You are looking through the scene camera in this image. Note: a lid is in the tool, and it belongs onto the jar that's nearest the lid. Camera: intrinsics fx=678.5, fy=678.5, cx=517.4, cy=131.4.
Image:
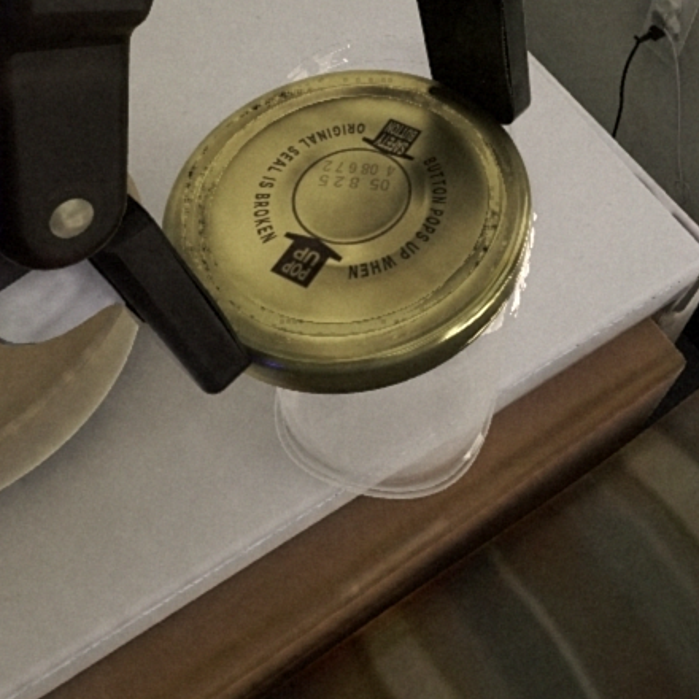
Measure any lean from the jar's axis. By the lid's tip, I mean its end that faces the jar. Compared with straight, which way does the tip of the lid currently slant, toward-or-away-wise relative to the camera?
Away from the camera

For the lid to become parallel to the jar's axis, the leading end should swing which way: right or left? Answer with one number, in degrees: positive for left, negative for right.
+4.5

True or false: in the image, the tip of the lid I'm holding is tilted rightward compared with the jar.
True

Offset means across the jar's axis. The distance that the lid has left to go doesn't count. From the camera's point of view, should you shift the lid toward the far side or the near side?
The far side

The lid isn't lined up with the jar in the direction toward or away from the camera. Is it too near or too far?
Too near

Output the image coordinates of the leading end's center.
(358, 222)

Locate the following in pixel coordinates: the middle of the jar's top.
(392, 111)

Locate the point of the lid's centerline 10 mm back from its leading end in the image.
(352, 192)

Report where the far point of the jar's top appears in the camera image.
(388, 33)

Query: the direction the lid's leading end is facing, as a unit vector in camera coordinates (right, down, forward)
[-0.06, 0.65, 0.76]

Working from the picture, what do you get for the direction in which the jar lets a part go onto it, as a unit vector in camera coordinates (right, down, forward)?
[-0.13, 0.68, 0.72]

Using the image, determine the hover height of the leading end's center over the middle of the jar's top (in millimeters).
4.5 mm

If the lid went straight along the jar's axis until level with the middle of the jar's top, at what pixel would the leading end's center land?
(359, 235)
